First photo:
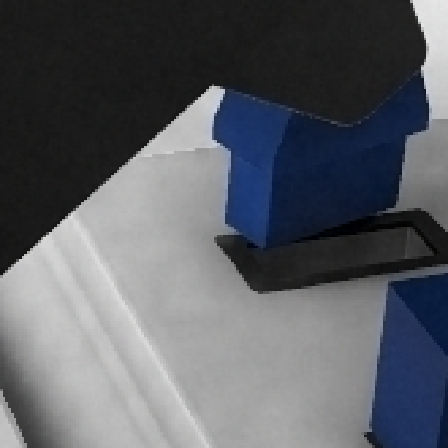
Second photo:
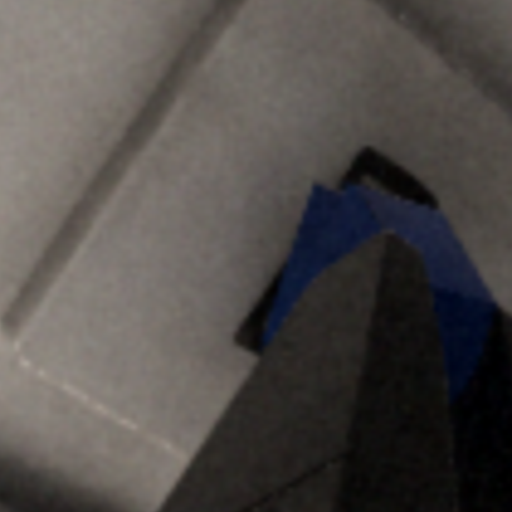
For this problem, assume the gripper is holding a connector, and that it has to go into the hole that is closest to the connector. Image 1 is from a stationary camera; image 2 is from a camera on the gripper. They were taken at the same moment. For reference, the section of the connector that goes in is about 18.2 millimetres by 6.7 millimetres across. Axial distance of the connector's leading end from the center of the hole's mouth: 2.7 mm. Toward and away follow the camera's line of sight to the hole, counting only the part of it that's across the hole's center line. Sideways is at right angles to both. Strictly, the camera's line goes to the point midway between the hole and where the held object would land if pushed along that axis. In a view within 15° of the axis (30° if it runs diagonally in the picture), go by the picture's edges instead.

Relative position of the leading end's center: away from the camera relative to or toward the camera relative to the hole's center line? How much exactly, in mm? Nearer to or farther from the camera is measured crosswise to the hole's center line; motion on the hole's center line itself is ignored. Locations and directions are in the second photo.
toward, 3.6 mm
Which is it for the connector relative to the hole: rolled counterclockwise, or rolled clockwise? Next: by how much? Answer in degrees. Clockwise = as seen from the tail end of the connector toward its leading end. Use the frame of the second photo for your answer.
counterclockwise, 17.5°
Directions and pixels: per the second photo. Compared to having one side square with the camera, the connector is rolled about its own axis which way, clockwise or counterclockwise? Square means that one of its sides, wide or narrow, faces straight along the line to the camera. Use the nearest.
counterclockwise
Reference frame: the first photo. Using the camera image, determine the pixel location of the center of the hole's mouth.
(342, 248)
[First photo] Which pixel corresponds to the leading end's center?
(312, 213)
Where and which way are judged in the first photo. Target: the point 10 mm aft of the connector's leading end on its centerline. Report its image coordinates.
(321, 129)
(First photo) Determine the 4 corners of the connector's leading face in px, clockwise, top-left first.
(224, 222), (356, 179), (397, 205), (265, 251)
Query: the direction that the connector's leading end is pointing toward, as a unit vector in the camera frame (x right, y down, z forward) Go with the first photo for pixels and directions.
[-0.08, 0.84, 0.54]
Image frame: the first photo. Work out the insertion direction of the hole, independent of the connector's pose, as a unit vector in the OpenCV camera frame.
[-0.06, 0.83, 0.55]
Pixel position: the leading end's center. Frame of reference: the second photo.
(314, 276)
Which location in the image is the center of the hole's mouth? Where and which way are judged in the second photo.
(340, 268)
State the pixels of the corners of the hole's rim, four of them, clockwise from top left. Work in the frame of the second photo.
(366, 171), (417, 209), (313, 363), (260, 328)
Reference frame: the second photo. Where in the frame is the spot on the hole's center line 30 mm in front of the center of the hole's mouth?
(486, 352)
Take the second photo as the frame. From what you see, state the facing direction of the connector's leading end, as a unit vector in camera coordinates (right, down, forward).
[-0.40, -0.27, 0.87]
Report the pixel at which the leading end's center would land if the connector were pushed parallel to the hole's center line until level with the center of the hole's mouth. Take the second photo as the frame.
(303, 269)
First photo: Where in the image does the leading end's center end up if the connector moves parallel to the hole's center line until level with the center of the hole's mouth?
(310, 235)
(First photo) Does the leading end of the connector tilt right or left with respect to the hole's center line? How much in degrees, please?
left, 0.7°
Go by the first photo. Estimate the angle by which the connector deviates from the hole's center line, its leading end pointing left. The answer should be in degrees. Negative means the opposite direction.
0.7
